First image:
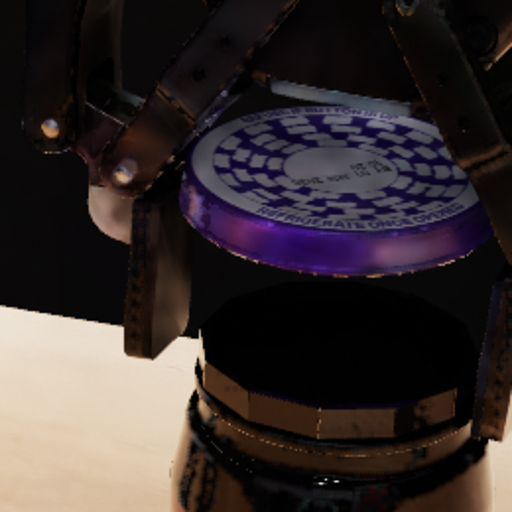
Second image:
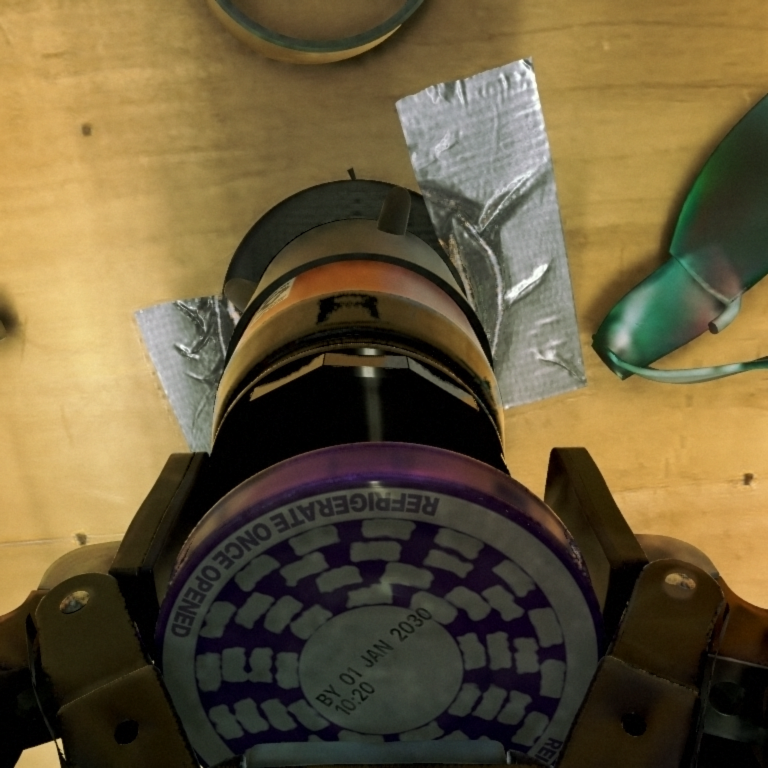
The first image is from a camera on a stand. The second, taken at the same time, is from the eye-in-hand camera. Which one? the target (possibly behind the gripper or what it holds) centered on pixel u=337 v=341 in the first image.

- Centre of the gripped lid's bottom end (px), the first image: (338, 204)
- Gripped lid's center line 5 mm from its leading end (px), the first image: (339, 182)
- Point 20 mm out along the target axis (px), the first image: (342, 256)
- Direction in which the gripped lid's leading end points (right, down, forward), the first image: [-0.01, 0.89, 0.45]
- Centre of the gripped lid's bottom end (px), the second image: (380, 633)
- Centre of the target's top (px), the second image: (360, 506)
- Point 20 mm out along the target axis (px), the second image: (359, 570)
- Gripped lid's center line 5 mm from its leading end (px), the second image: (380, 656)
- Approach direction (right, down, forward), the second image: [-0.03, -0.36, 0.93]
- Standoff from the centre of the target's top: 29.4 mm
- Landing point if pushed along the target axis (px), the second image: (376, 527)
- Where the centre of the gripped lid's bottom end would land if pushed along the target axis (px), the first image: (330, 328)

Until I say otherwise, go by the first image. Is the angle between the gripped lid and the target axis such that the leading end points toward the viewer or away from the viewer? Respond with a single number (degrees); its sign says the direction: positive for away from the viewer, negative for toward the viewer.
1

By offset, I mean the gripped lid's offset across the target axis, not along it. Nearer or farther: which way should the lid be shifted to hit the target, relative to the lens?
Nearer

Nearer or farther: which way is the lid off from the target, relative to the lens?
Farther
